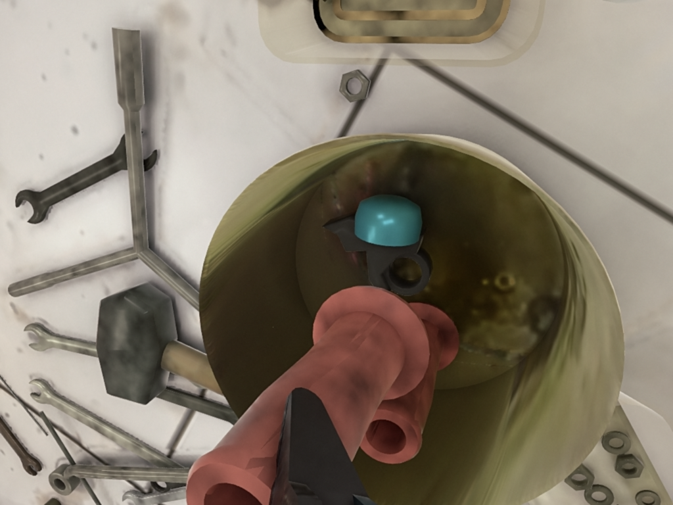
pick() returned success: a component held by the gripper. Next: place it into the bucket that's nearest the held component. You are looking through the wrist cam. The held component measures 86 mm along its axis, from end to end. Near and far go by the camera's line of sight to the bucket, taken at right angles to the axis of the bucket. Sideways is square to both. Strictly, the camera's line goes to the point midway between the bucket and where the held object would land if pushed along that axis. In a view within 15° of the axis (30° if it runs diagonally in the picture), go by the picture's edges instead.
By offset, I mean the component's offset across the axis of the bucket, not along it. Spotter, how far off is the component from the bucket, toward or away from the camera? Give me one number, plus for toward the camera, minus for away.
+9.4 mm
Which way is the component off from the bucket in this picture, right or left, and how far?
Left, 6.0 mm
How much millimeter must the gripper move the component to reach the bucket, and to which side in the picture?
6.0 mm to the right
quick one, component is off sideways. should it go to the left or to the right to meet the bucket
to the right
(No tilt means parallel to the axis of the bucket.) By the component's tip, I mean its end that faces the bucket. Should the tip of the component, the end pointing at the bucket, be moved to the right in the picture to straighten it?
No
